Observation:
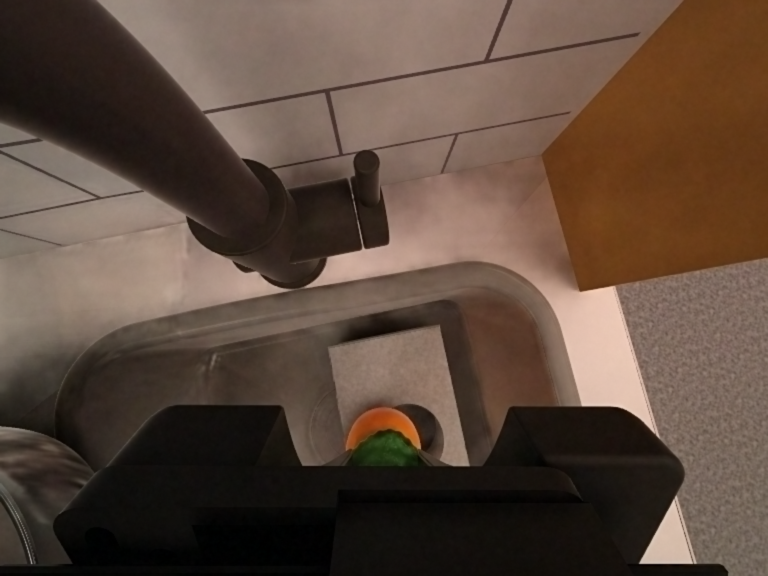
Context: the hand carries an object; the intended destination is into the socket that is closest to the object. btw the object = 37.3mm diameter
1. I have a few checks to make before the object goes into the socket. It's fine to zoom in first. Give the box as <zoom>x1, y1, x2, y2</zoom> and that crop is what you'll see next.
<zoom>300, 360, 480, 540</zoom>
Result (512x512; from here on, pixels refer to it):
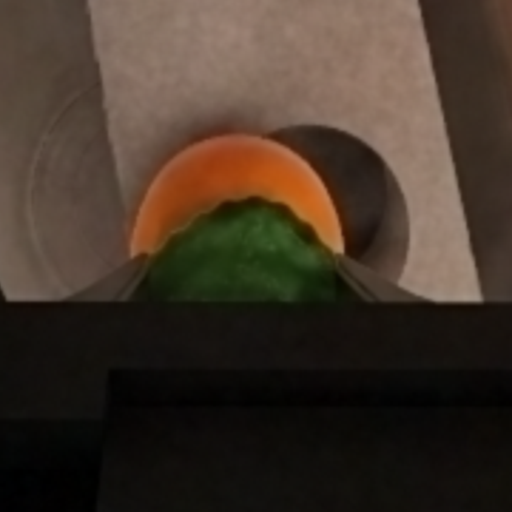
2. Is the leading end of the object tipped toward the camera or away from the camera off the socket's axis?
away
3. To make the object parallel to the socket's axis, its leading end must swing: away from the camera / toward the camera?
toward
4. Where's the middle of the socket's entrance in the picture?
[308, 230]
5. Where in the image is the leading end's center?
[237, 235]
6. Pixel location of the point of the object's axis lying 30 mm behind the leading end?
[237, 291]
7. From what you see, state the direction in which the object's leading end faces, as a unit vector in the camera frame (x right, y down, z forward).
[0.00, 0.18, 0.98]
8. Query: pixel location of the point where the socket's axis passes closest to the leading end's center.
[309, 232]
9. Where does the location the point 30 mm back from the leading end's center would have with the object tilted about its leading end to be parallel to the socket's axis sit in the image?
[239, 302]
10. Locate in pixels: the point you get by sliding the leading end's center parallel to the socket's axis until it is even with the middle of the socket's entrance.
[237, 233]
